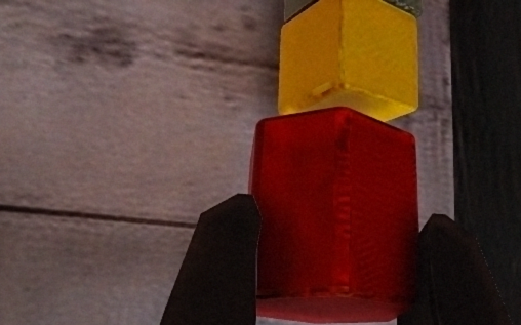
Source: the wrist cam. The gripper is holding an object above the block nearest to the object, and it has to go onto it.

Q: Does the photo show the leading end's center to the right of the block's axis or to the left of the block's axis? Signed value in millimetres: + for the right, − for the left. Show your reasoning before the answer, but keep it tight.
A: Leading end at (330, 146), block at (346, 114)
Gap along the axis ≈ 15.0 mm
Pushed straight on, it lands at (331, 89)
Its miss has a component of 15.9 px to the left
Scale that way ≈ 3.72 px/mm
Offset = 15.9 / 3.72 = 4.3 mm
Final answer: -4.3
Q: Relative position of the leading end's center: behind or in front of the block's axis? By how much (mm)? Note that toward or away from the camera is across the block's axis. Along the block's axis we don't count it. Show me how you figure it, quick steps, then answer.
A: Leading end at (330, 146), block at (346, 114)
Gap along the axis ≈ 15.0 mm
Pushed straight on, it lands at (331, 89)
Its miss has a component of 24.6 px toward the viewer
Scale that way ≈ 1.36 px/mm
Offset = 24.6 / 1.36 = 18.1 mm
Final answer: 18.1 mm in front
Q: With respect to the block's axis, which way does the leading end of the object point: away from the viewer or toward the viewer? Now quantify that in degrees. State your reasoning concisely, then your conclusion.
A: If it were straight, the object would be seen about 73° from end-on
It's seen about 64° from end-on
Its tail end leans 73 - 64 = 9° toward the viewer, so its leading end points away from the viewer
Final answer: 9° away
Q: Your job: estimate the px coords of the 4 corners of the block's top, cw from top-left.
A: (277, 116), (340, 86), (418, 111), (351, 135)
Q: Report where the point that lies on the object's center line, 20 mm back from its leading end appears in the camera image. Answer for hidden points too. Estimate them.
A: (328, 223)
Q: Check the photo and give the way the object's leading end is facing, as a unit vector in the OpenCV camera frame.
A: [0.02, -0.94, 0.34]
